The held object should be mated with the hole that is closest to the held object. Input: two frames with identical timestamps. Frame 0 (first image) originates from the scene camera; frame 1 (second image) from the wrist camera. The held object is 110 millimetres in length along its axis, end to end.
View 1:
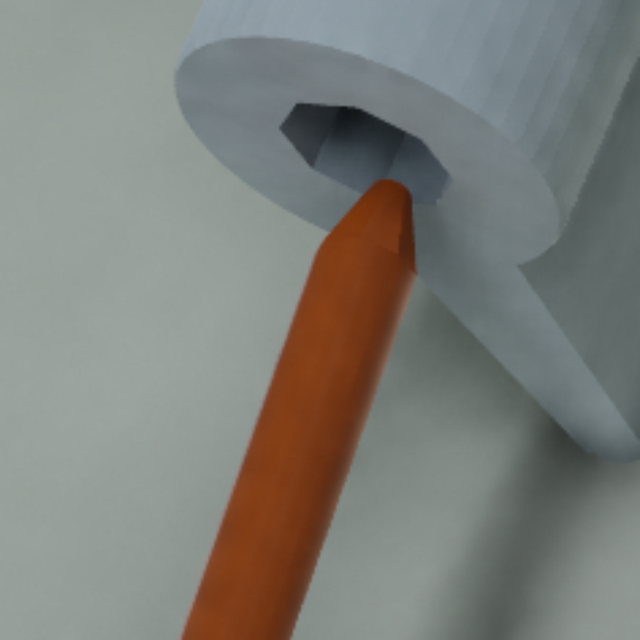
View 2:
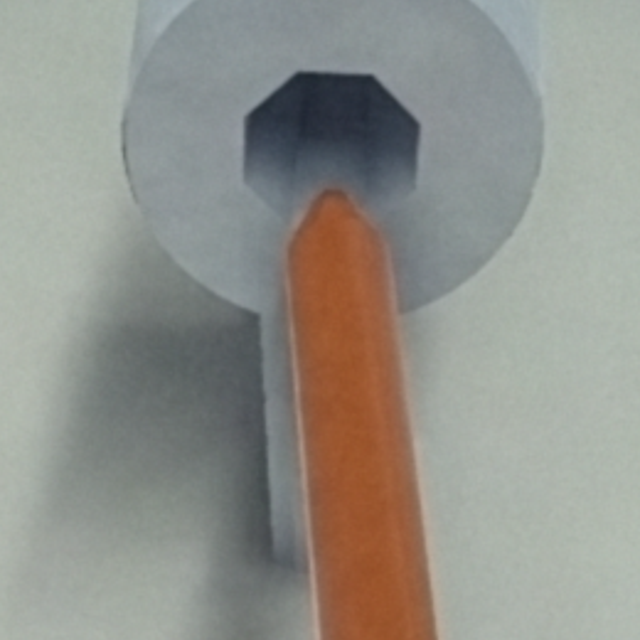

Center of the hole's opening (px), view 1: (366, 154)
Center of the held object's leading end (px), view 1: (391, 190)
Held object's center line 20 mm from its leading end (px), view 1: (301, 446)
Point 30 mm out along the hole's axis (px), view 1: (193, 544)
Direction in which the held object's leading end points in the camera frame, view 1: [0.30, -0.82, 0.48]
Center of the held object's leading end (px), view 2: (331, 205)
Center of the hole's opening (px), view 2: (330, 153)
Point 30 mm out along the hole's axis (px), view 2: (308, 477)
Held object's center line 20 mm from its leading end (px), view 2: (352, 407)
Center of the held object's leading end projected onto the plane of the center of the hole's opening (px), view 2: (331, 201)
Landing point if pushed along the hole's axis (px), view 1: (394, 185)
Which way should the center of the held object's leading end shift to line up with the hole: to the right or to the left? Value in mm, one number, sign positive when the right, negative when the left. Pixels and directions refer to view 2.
0
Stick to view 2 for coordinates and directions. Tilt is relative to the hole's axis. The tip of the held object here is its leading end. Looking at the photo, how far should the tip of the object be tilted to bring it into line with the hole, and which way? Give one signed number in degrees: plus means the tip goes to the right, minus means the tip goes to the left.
6°
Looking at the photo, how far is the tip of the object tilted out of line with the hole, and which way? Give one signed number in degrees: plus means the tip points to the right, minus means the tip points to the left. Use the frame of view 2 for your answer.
-6°
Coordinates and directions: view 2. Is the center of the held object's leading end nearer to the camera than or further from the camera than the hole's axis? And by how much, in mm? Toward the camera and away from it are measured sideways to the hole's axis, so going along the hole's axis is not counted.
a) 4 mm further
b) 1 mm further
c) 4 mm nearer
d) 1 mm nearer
a
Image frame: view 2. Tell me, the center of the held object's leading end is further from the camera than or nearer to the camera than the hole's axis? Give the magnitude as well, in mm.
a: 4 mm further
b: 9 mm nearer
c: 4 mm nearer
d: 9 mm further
a
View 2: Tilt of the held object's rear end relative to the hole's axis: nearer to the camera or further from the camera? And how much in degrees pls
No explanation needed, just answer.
1° nearer
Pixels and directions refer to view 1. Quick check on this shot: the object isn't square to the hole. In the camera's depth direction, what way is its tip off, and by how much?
Away from the camera, 5°
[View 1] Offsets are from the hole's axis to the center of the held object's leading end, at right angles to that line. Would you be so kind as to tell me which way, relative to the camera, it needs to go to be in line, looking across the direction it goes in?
Toward the camera
